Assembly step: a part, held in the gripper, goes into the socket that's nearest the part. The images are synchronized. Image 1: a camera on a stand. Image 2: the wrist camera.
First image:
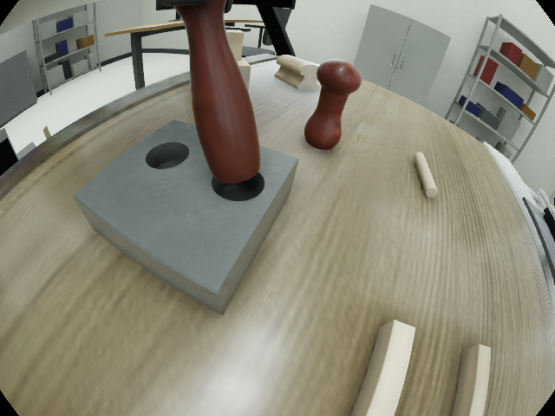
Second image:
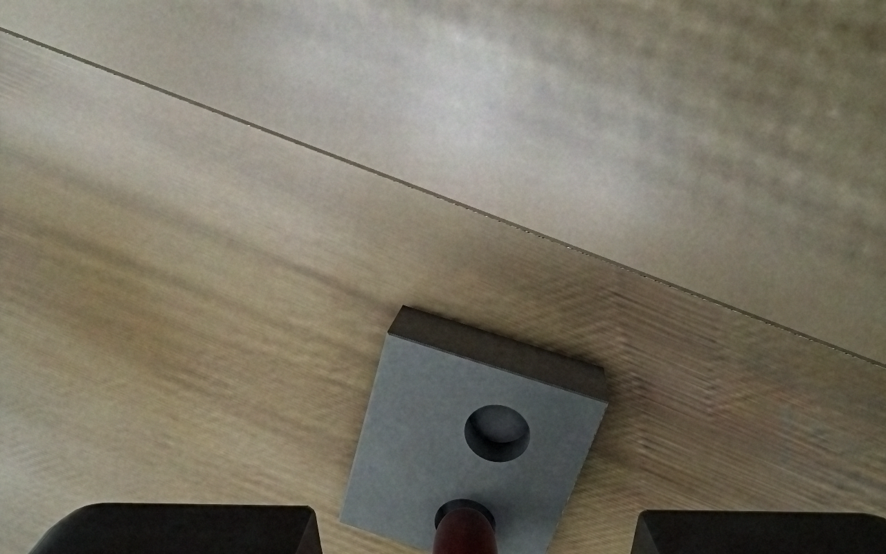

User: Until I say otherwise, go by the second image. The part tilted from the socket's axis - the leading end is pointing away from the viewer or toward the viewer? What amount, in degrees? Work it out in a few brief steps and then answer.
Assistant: If it were straight, the part would be seen about 41° from end-on
It's seen about 24° from end-on
Its back end leans 41 - 24 = 17° toward the viewer, so its leading end points away from the viewer
=> Away, 17°

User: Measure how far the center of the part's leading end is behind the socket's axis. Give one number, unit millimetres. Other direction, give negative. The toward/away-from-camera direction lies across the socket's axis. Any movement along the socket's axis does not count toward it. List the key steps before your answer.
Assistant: The second image: leading end at (464, 532), socket at (465, 524)
The first image: leading end at (237, 172), socket at (238, 181)
Let g be the gap along the axis, d the offset away from the second image's camera, and s the offset to the right in the second image
s ≈ 0.3 mm
In the second image it looks 2.2 mm out along the axis: 0.64 g + 0.76 d = 2.2
In the first image it looks 3.4 mm out along the axis: 0.75 g - 0.23 d + 0.63 s = 3.4
Solving: g = 4.1 mm, d = -0.6 mm
=> -0.6

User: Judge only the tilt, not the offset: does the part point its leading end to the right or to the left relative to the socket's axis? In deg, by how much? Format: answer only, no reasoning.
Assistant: Left, 5°
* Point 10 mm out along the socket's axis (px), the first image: (239, 159)
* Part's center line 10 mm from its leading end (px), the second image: (464, 547)
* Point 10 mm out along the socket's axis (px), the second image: (460, 547)
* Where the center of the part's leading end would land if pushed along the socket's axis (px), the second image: (466, 523)
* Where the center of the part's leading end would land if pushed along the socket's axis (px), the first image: (237, 180)
